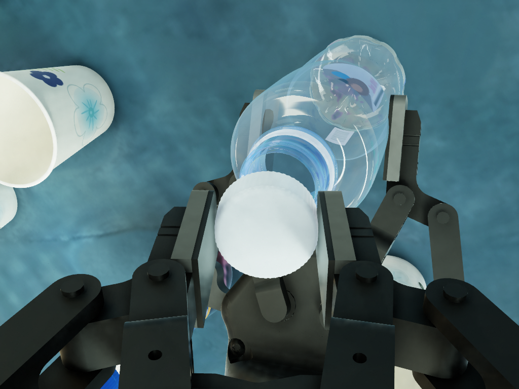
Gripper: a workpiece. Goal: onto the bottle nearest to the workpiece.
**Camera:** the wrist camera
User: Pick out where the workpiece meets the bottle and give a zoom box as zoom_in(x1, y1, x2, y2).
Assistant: zoom_in(160, 70, 380, 290)
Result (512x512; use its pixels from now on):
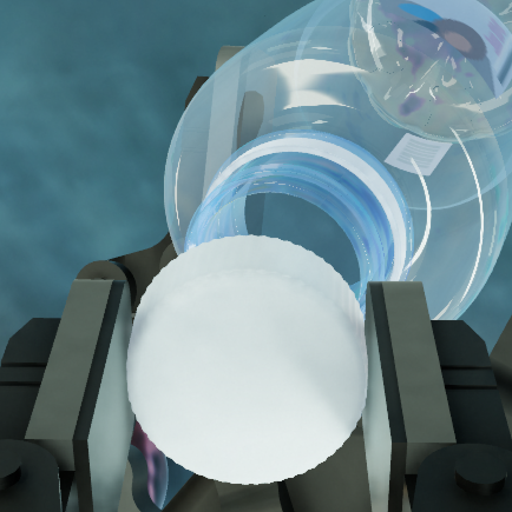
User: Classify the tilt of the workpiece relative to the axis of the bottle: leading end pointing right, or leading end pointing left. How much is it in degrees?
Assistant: Left, 15 deg
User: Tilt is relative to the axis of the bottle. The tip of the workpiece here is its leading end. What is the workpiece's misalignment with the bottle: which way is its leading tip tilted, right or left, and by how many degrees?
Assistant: Left, 15 degrees
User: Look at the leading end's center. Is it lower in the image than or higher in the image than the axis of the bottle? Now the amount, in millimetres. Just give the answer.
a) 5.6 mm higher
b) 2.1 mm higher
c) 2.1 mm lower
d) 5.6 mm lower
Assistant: d
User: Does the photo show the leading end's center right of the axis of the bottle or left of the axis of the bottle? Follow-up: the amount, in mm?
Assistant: Left, 0.4 mm
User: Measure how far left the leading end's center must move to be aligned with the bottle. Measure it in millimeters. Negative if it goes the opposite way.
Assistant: -0.4
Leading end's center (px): (249, 342)
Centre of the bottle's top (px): (276, 274)
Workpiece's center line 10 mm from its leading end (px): (246, 377)
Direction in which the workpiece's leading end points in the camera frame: [0.04, -0.41, 0.91]
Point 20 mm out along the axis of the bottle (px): (233, 330)
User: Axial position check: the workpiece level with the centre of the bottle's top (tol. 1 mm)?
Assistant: No
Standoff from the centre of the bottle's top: 11.5 mm
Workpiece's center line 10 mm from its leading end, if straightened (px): (226, 374)
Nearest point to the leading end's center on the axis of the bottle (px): (252, 305)
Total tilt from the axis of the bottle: 15 deg
